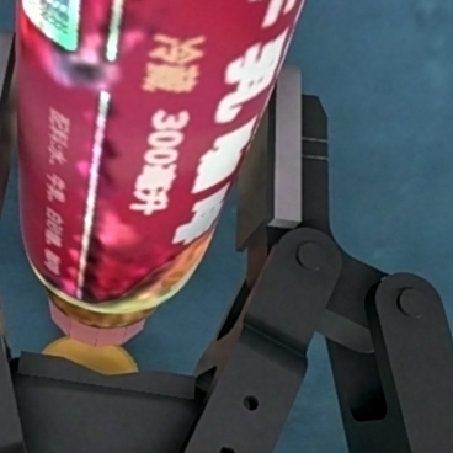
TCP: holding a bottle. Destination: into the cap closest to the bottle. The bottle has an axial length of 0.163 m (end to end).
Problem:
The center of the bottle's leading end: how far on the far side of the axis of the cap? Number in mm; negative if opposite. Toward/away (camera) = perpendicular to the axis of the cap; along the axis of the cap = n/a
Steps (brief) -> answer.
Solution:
Leading end at [98, 302], cap at [87, 372]
Gap along the axis ≈ 37.5 mm
Pushed straight in, it lands at [87, 379]
Its miss has a component of 7.3 px towards the camera
Scale that way ≈ 2.16 px/mm
Offset = 7.3 / 2.16 = 3.4 mm
Answer: -3.4
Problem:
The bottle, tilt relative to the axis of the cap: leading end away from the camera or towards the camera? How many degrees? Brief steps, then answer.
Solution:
If it were straight, the bottle would be seen about 48° from end-on
It's seen about 32° from end-on
Its rear end leans 48 - 32 = 16° towards the camera, so its leading end points away from the camera
Answer: Away, 16 deg
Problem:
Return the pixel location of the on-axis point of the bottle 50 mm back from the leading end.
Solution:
[116, 200]
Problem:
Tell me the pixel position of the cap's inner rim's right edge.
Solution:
[134, 380]
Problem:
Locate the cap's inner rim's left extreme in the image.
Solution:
[41, 364]
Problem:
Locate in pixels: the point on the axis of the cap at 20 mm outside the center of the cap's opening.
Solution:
[93, 333]
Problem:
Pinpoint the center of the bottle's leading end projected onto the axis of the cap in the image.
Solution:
[98, 295]
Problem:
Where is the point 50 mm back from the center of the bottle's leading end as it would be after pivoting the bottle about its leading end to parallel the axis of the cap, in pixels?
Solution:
[117, 169]
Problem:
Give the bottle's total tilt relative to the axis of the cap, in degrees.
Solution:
15 deg
